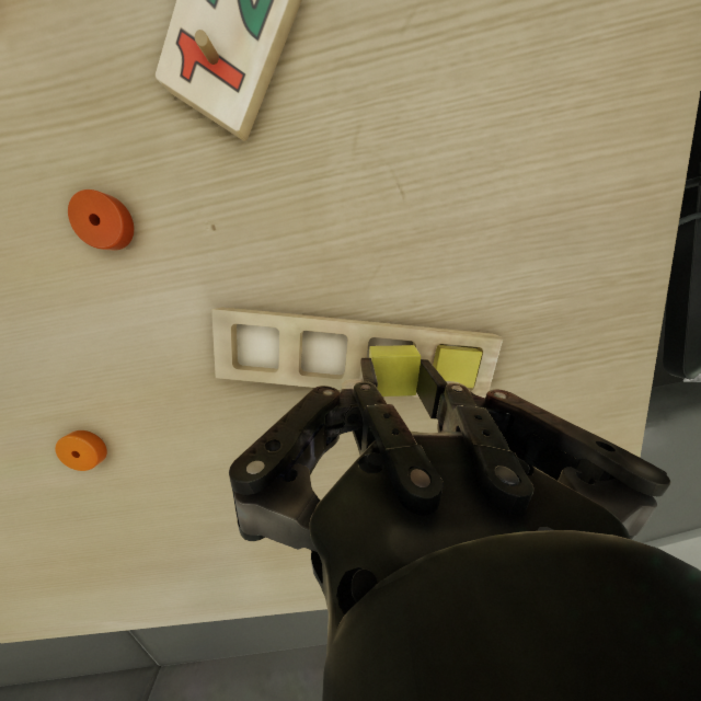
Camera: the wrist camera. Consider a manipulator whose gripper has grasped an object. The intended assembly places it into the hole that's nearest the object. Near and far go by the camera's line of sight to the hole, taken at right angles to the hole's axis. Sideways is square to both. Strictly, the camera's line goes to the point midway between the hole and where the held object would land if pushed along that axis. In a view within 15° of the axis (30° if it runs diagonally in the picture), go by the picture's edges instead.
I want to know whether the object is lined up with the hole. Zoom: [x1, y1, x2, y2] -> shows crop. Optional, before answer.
[350, 310, 460, 420]
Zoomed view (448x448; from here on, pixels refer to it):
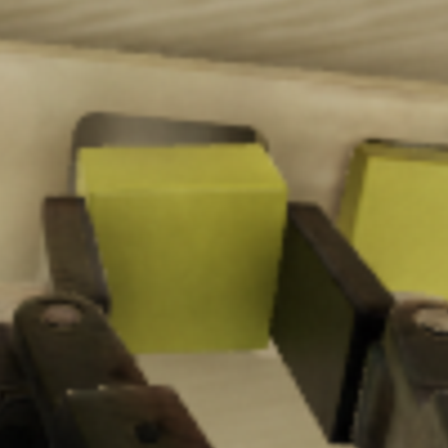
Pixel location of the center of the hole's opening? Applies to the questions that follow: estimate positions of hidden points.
(159, 213)
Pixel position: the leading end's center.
(164, 225)
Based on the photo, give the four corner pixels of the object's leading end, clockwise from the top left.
(78, 145), (262, 142), (244, 299), (73, 302)
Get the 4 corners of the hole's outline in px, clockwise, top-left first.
(75, 109), (271, 128), (238, 311), (53, 293)
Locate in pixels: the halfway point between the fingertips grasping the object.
(172, 250)
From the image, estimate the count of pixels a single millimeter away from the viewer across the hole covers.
5.1
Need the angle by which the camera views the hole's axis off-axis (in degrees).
20°
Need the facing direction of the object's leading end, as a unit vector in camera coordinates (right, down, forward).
[-0.03, -0.42, 0.91]
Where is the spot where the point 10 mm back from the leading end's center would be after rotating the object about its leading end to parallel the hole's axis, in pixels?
(173, 245)
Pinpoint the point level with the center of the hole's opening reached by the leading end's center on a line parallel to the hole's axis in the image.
(154, 200)
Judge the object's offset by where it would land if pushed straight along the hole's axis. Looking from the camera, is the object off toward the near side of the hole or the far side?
Near side
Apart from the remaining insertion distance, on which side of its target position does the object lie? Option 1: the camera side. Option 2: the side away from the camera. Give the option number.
1
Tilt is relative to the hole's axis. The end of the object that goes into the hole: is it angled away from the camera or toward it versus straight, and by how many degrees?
Toward the camera, 9°
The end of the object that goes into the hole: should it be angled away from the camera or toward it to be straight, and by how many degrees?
Away from the camera, 9°
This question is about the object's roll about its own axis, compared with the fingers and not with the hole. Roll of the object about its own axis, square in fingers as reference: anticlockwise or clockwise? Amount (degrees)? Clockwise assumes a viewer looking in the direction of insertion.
Anticlockwise, 2°
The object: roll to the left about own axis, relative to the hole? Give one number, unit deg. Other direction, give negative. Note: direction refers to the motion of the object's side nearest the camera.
6
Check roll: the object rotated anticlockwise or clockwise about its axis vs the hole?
Anticlockwise
